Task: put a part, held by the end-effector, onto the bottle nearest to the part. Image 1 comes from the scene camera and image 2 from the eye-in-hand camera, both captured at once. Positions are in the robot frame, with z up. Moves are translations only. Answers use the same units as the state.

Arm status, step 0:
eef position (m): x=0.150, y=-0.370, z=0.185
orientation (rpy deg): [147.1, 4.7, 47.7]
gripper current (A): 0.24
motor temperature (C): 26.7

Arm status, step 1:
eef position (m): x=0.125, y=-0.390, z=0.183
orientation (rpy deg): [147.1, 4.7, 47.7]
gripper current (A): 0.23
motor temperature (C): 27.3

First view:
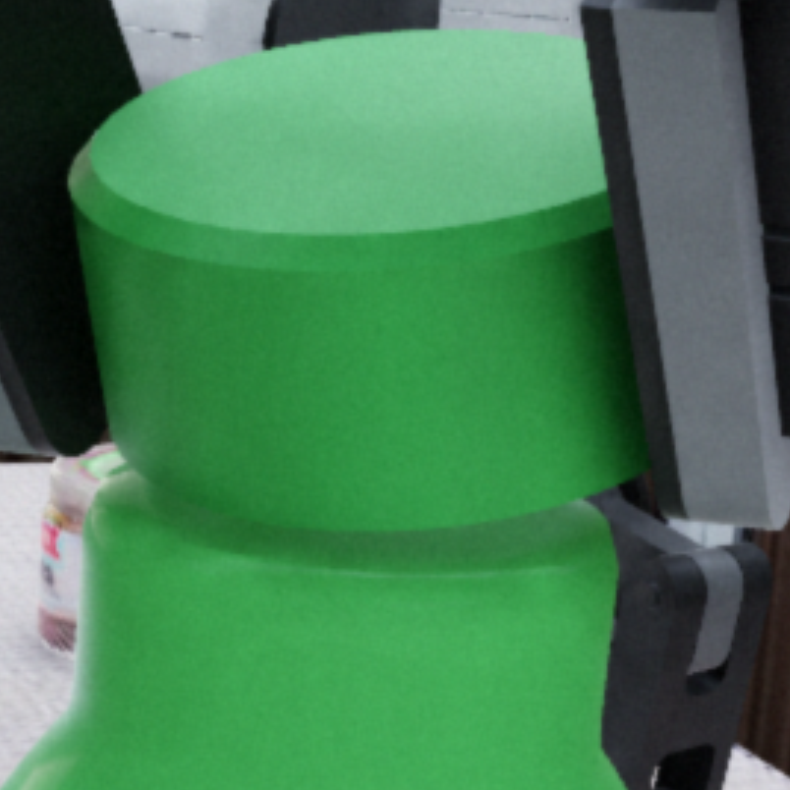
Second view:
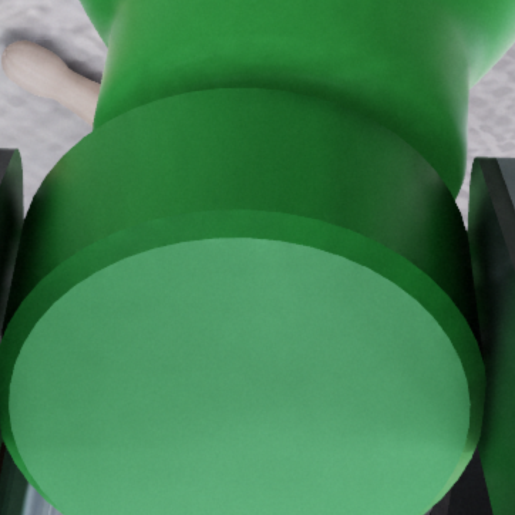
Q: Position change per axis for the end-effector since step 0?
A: x=-0.025, y=-0.020, z=-0.002
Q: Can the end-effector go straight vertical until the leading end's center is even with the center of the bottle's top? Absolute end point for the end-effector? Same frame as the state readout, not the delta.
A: x=0.125, y=-0.390, z=0.175
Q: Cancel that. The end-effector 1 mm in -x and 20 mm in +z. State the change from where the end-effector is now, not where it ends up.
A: x=-0.001, y=0.000, z=0.020
